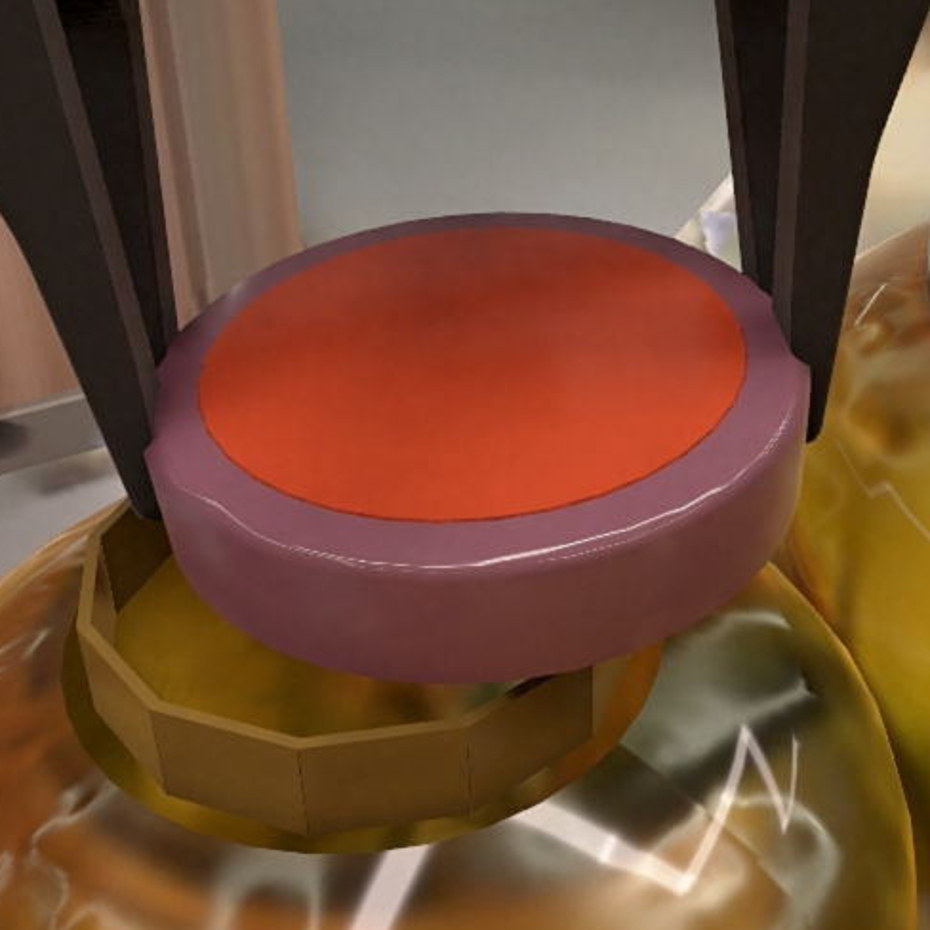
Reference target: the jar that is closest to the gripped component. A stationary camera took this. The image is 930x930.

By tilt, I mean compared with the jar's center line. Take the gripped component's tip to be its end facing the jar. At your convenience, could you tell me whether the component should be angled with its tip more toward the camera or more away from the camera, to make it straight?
Toward

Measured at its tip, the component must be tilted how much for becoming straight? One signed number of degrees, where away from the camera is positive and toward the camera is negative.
-2°

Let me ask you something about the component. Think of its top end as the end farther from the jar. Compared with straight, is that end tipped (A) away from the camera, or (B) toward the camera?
B

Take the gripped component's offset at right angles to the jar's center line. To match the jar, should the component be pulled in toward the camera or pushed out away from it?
Pulled in

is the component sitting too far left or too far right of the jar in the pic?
too far right

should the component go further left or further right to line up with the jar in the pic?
further left

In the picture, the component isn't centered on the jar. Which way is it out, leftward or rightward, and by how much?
Rightward, 14 mm

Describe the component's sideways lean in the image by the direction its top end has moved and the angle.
Left, 3°
